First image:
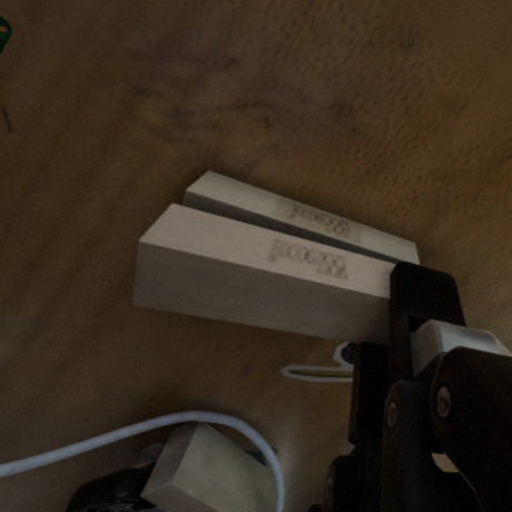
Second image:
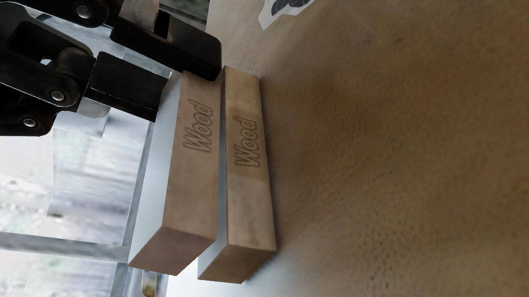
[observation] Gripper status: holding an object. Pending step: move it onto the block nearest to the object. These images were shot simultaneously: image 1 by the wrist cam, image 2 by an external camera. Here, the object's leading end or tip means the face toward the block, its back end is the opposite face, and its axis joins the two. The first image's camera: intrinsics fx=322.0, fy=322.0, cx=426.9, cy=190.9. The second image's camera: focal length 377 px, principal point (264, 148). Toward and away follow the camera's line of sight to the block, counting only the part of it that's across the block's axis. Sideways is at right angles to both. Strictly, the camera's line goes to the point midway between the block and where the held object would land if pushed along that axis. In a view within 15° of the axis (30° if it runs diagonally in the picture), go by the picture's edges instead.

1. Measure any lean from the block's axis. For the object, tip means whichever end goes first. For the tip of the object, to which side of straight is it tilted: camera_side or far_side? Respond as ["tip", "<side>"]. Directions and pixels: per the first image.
["tip", "camera_side"]

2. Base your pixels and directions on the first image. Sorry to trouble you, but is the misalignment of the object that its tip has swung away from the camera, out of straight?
No

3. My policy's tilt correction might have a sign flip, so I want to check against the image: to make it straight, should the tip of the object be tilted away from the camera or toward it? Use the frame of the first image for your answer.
The tip should be tilted away from the camera.
